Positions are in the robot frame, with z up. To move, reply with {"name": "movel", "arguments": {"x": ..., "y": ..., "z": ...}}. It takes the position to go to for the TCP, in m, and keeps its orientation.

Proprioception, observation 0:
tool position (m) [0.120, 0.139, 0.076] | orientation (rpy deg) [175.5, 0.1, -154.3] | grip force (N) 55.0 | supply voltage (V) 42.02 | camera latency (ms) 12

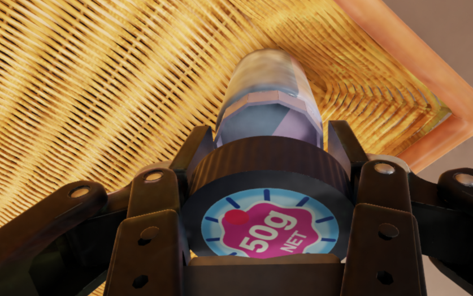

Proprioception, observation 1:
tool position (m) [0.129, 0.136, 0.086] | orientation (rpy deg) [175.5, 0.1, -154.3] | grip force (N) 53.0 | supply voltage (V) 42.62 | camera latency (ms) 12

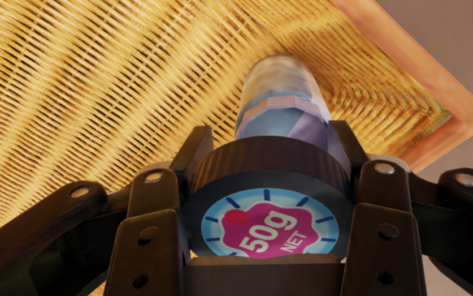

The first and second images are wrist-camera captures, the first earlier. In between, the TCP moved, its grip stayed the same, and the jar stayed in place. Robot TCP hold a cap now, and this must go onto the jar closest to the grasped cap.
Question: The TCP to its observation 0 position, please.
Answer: {"name": "movel", "arguments": {"x": 0.120, "y": 0.139, "z": 0.076}}
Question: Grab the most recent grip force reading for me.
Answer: 53.0 N
